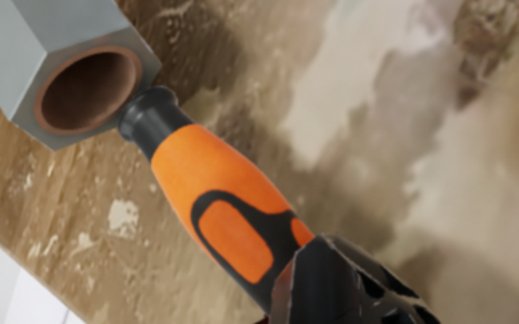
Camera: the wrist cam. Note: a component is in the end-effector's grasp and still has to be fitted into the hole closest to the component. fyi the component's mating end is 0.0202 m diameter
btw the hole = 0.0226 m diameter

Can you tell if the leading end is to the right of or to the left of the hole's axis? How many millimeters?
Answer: Right, 7 mm

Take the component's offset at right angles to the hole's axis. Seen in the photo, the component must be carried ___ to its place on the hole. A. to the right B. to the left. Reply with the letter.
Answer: B

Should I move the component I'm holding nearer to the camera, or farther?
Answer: I should move it nearer.

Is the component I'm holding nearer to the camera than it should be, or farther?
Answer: It's farther than it should be.

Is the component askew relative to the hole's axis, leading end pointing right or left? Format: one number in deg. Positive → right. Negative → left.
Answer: -5

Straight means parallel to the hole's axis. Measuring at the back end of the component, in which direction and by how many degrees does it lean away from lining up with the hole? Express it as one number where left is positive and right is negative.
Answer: -5°
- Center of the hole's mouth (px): (89, 92)
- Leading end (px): (141, 108)
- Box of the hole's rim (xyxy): [41, 52, 135, 129]
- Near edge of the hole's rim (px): (69, 65)
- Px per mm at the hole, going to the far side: 2.8
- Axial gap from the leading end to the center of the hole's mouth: 3 mm
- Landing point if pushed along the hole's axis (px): (135, 99)
